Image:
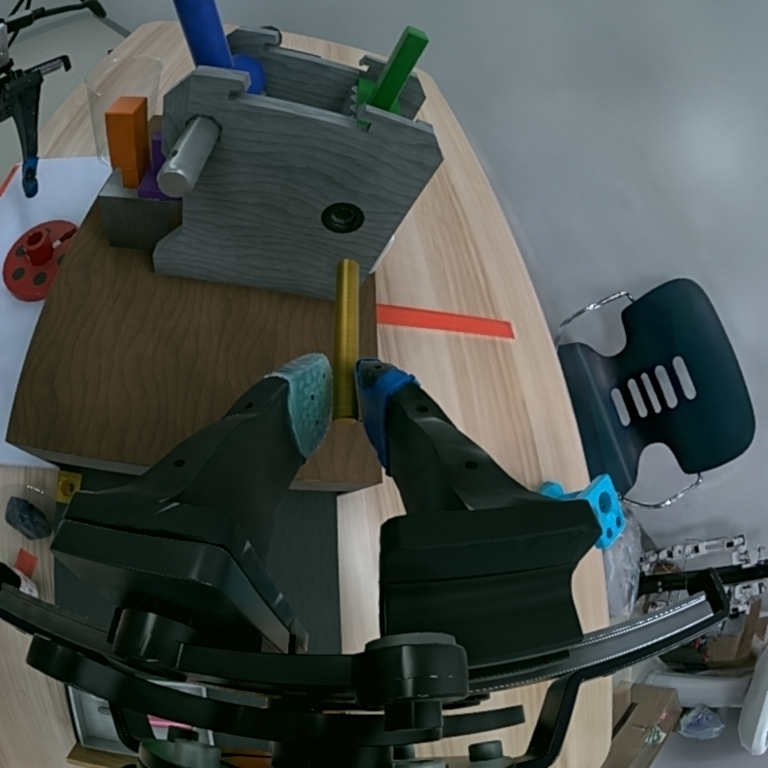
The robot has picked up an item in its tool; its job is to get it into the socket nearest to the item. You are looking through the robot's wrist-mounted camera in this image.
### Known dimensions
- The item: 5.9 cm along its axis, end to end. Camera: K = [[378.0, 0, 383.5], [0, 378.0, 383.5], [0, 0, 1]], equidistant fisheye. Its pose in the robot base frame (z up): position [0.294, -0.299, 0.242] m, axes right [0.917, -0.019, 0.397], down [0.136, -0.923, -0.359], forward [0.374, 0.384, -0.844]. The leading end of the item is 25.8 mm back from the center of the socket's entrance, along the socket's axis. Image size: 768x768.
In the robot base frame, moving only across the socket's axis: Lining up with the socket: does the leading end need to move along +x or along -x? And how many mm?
3 mm -x
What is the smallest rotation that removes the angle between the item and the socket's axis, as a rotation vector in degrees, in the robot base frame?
[0, 0, -1]
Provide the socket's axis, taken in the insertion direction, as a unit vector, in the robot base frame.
[0.00, 1.00, 0.01]
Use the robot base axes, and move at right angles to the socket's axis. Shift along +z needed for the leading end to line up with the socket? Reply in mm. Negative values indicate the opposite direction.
-1
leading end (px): (347, 265)
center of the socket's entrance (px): (342, 218)
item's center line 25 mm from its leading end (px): (346, 322)
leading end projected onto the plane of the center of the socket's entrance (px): (350, 218)
